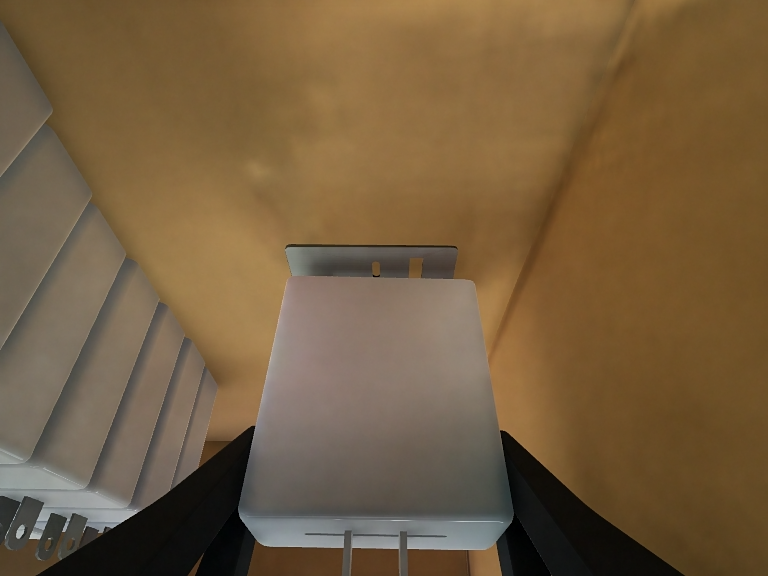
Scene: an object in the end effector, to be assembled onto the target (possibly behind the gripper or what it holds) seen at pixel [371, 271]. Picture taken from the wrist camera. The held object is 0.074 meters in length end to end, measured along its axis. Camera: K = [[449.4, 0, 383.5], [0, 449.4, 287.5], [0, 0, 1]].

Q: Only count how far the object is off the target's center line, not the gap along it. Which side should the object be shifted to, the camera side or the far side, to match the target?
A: The camera side, 2.7 mm.

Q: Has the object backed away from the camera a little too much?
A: Yes

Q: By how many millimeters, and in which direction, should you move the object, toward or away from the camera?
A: 2.7 mm toward the camera

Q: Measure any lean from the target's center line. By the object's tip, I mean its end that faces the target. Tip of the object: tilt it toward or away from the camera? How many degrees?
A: Toward, 5°

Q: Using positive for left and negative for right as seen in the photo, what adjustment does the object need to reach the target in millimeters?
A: +2.9 mm

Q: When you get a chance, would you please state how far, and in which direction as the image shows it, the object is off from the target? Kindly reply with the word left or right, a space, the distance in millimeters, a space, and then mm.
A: right 2.9 mm
